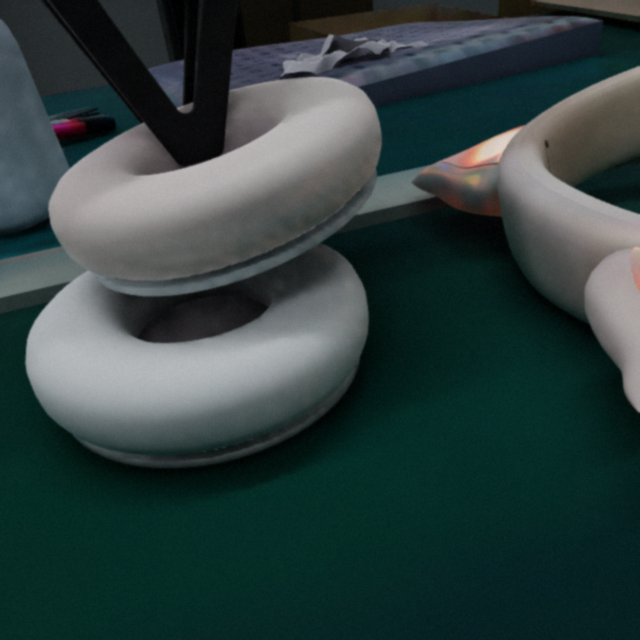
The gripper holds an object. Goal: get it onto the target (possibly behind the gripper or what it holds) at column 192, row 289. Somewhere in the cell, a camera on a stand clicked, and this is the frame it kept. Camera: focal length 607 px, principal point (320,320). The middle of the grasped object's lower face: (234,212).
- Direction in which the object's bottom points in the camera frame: [0.27, 0.79, 0.55]
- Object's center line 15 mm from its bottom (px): (216,166)
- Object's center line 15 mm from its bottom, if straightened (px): (225,163)
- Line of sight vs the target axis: 63°
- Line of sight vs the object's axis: 69°
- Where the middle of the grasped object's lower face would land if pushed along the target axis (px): (240,245)
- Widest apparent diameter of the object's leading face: 299 px
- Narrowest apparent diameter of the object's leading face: 113 px
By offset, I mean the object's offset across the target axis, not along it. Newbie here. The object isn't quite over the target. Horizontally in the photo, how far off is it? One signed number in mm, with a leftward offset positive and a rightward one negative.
-16.3 mm
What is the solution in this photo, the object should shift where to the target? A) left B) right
A
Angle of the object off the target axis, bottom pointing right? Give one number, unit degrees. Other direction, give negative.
10
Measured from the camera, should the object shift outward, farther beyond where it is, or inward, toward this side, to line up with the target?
Inward
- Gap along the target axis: 11.1 mm
